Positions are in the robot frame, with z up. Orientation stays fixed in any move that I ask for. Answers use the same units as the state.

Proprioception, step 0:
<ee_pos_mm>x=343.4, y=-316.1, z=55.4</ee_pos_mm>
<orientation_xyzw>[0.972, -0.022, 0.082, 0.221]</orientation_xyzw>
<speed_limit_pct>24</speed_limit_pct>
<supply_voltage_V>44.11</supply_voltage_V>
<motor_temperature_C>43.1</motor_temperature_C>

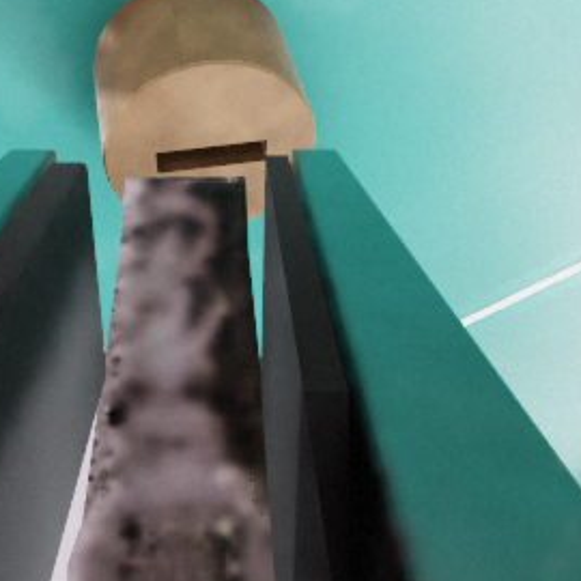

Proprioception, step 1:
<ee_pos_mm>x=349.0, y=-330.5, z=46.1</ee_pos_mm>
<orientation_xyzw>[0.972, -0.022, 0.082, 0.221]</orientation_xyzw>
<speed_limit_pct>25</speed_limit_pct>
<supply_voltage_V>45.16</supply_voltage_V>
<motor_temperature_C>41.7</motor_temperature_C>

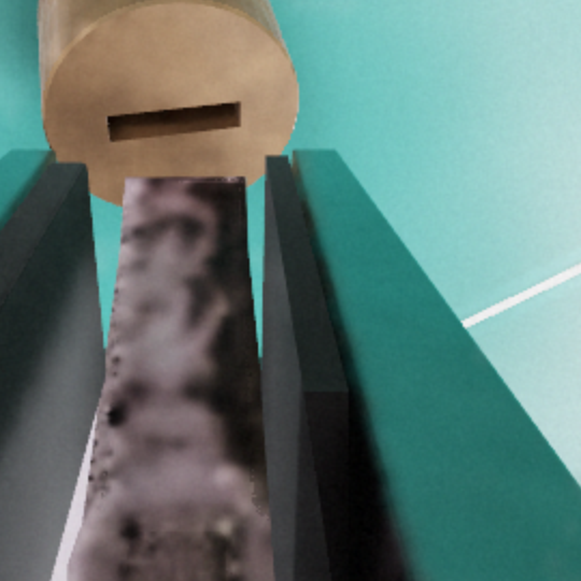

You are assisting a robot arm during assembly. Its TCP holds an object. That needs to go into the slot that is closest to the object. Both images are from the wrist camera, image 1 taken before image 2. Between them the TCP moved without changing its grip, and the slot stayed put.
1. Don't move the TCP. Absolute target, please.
x=349.0, y=-330.5, z=46.1
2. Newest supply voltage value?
45.16 V
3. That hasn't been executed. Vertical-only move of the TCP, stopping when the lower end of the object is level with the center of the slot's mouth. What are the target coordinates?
x=349.0, y=-330.5, z=40.9
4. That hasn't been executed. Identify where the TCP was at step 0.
x=343.4, y=-316.1, z=55.4
